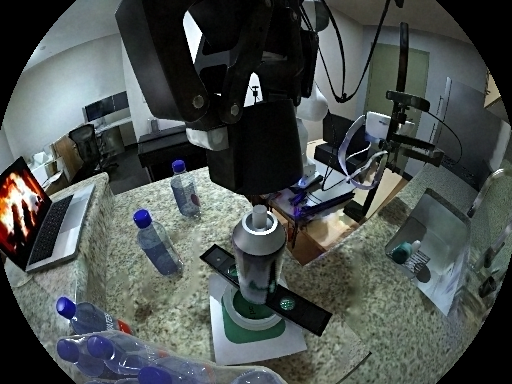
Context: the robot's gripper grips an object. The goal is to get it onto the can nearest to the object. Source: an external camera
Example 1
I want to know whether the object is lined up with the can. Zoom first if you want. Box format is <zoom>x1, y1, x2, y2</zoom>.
<zoom>180, 100, 320, 240</zoom>
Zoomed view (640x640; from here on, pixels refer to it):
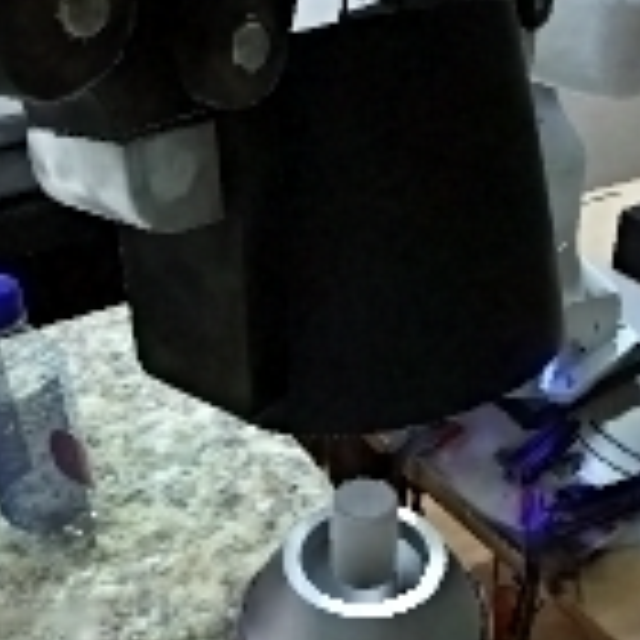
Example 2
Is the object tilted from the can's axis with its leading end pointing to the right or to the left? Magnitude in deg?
12° right
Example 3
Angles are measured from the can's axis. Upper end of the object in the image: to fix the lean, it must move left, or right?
right
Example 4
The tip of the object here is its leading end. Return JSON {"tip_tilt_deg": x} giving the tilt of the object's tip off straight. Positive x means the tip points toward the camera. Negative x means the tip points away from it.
{"tip_tilt_deg": 10}
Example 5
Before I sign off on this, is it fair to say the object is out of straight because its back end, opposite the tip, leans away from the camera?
Yes
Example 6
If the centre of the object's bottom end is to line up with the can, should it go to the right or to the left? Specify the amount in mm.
3.8 mm left
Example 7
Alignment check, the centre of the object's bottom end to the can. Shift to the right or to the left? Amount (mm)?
3.8 mm left
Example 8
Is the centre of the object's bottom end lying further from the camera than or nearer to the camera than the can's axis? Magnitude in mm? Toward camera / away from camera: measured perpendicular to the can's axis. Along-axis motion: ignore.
2.4 mm nearer
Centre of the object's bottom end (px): (392, 351)
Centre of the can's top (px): (365, 498)
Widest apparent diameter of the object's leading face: 349 px
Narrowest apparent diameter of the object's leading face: 134 px
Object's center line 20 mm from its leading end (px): (364, 221)
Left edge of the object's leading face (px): (226, 382)
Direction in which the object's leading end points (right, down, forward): [0.21, 0.88, 0.43]
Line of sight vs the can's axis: 48°
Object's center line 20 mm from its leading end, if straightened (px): (396, 226)
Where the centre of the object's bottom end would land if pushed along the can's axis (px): (387, 507)
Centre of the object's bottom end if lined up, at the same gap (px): (366, 342)
